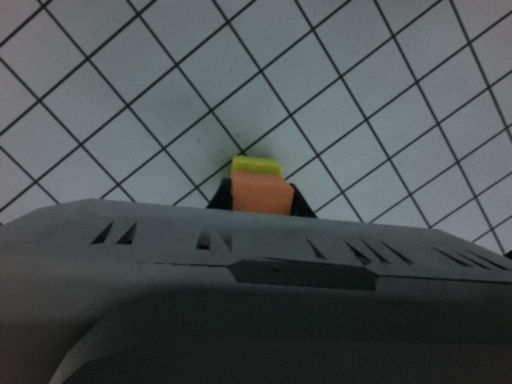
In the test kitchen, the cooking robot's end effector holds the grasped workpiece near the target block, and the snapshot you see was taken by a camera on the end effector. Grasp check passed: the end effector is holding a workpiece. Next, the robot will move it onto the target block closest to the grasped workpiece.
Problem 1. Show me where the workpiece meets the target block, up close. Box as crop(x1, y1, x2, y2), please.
crop(200, 130, 330, 260)
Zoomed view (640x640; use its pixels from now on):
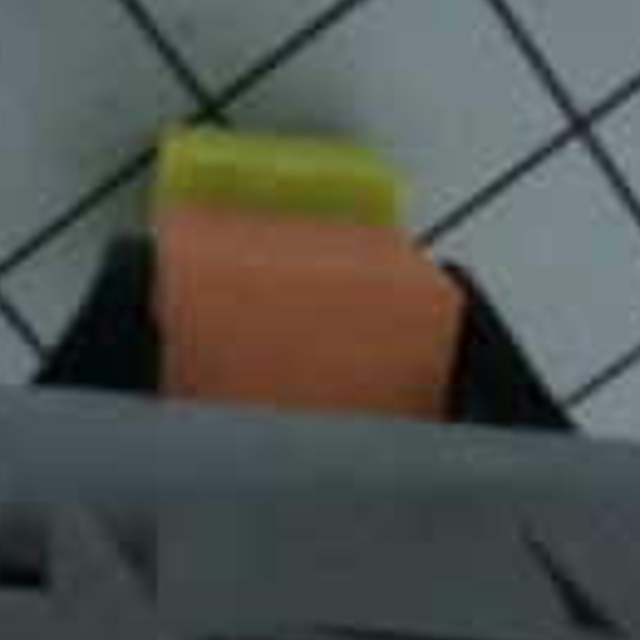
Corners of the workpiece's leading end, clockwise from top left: [155, 199], [406, 227], [370, 455], [129, 435]
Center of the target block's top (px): [270, 290]

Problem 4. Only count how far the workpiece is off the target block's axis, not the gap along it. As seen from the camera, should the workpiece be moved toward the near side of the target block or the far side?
near

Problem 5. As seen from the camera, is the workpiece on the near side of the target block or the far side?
far

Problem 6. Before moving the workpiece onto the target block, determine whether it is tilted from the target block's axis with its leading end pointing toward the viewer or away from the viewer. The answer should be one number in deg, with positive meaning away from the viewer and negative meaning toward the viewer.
-1
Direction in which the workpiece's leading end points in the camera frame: [-0.11, -0.27, 0.96]
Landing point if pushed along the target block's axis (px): [265, 326]
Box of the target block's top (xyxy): [137, 155, 406, 416]
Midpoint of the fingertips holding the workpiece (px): [284, 307]
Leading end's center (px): [266, 332]
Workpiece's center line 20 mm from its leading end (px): [282, 378]

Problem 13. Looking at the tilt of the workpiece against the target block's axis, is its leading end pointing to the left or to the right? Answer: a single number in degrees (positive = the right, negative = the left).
-1
